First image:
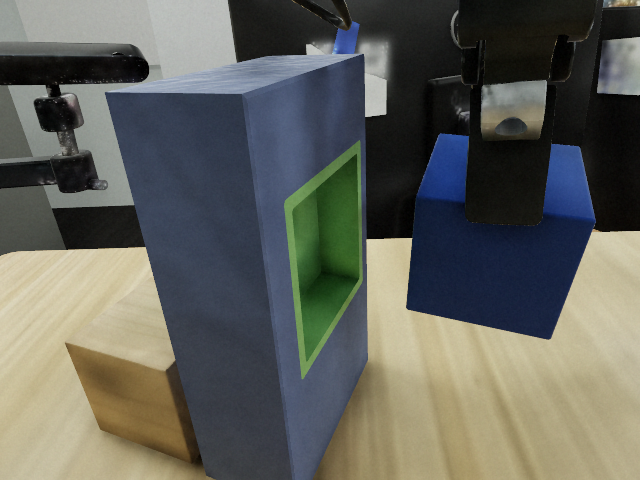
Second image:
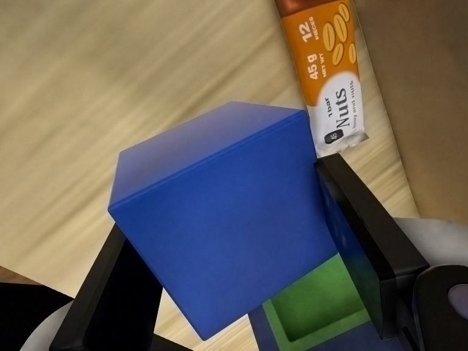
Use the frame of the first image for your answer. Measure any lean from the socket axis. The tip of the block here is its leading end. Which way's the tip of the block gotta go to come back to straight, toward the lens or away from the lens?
Away
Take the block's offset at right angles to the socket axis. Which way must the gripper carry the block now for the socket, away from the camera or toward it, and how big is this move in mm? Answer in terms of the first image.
Toward the camera, 26 mm.
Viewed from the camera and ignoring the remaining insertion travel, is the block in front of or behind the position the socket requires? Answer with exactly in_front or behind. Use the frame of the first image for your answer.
behind
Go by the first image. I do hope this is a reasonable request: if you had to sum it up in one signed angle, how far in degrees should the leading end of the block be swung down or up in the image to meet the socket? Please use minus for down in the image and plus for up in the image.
-2°
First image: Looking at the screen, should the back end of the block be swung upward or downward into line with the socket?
upward
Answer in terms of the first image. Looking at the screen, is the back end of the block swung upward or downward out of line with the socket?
downward
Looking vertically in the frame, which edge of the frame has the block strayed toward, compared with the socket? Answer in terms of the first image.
The top edge
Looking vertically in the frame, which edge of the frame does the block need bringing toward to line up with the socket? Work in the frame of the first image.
The bottom edge
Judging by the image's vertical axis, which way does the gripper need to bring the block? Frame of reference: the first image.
Down
